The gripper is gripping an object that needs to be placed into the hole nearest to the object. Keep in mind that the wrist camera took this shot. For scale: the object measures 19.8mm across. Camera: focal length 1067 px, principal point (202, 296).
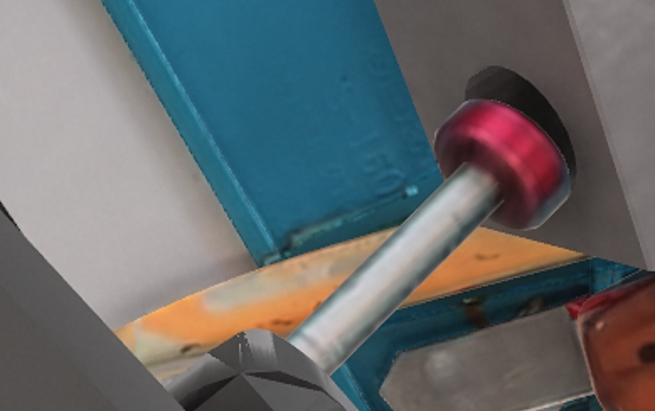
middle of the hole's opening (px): (518, 136)
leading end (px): (516, 149)
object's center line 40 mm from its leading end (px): (323, 341)
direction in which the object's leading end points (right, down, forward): [0.71, -0.68, 0.19]
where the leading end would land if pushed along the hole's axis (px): (535, 137)
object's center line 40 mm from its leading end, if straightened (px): (288, 294)
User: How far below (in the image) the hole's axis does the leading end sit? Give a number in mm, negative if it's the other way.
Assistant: 1
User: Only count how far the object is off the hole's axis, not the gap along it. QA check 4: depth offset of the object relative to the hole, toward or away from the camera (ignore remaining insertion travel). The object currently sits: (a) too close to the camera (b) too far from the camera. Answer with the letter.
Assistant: a
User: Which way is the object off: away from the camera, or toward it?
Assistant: toward
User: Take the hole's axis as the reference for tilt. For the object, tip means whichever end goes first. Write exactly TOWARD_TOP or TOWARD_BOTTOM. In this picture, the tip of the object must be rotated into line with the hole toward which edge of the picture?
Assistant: TOWARD_BOTTOM
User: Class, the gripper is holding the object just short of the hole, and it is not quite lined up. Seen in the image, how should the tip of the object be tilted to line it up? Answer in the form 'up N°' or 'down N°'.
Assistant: down 11°
